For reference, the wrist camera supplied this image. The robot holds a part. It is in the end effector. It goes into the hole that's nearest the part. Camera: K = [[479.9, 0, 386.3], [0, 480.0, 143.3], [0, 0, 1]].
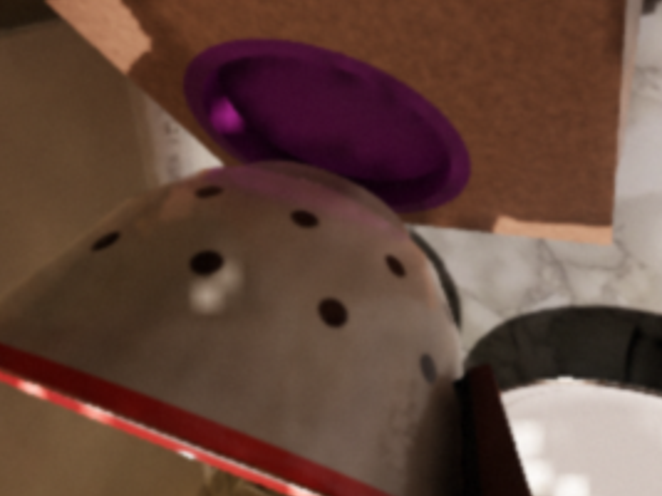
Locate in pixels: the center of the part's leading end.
[319, 221]
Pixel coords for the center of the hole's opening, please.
[325, 145]
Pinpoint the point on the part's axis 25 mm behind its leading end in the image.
[283, 304]
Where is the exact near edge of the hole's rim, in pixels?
[349, 72]
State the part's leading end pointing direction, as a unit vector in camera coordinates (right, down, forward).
[0.29, -0.74, 0.61]
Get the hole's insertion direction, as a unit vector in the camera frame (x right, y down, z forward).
[0.26, -0.82, 0.51]
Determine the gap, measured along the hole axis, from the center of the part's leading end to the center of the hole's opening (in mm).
21.2
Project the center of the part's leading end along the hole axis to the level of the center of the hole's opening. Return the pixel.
[342, 159]
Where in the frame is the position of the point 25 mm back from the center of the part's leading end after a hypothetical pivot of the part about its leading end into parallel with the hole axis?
[288, 309]
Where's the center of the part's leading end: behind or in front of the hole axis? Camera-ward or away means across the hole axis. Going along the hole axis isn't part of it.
behind
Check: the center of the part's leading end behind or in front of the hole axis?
behind
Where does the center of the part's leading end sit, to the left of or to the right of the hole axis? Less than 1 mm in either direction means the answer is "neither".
right
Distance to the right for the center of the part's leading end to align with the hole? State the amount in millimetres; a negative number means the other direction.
-6.4
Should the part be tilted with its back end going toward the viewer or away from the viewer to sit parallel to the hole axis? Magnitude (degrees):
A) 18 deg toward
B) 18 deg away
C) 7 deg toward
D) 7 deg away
D
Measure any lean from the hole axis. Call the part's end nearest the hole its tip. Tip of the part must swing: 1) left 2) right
1
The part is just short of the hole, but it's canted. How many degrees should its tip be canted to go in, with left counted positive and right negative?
+4°
